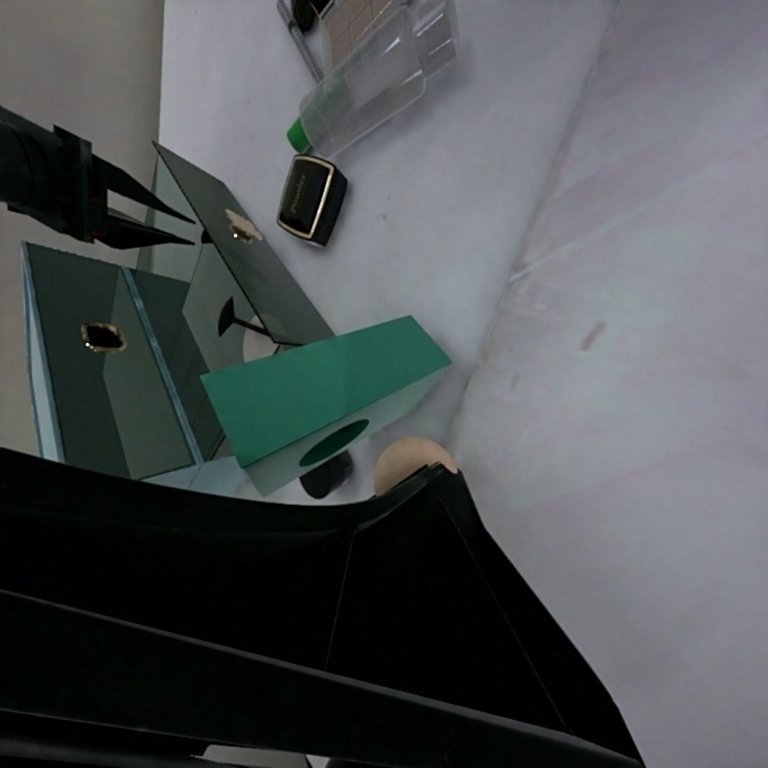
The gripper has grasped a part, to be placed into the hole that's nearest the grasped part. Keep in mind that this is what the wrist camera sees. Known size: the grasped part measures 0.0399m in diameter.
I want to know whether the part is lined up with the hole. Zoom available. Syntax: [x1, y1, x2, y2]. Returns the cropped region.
[250, 310, 520, 580]
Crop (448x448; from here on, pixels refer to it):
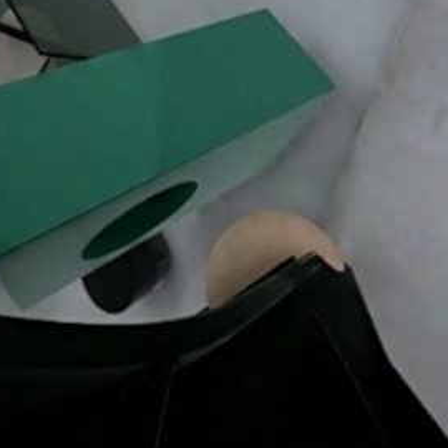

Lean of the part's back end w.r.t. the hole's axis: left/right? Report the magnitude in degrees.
2° left

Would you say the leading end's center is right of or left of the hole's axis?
Right

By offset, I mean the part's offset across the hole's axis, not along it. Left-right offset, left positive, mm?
-24.2 mm

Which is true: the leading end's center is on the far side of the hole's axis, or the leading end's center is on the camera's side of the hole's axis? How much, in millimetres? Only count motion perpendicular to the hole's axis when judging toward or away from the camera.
Can't tell exactly from this view: probably between 24.0 mm to the camera's side and 13.0 mm to the camera's side. A closer look or another angle would help.

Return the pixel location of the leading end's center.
[236, 222]

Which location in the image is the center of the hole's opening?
[143, 220]

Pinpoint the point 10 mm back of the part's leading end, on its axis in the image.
[255, 251]

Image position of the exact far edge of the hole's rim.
[154, 228]

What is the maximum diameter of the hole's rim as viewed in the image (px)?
138

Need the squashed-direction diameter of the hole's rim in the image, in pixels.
30

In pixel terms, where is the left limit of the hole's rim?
[84, 260]

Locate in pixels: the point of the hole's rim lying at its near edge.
[128, 209]

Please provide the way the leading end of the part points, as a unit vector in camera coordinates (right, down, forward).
[-0.54, -0.78, 0.30]

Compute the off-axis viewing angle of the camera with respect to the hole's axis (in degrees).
77

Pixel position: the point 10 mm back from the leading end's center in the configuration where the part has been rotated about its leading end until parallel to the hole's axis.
[256, 250]

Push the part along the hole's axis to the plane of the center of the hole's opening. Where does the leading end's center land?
[200, 169]
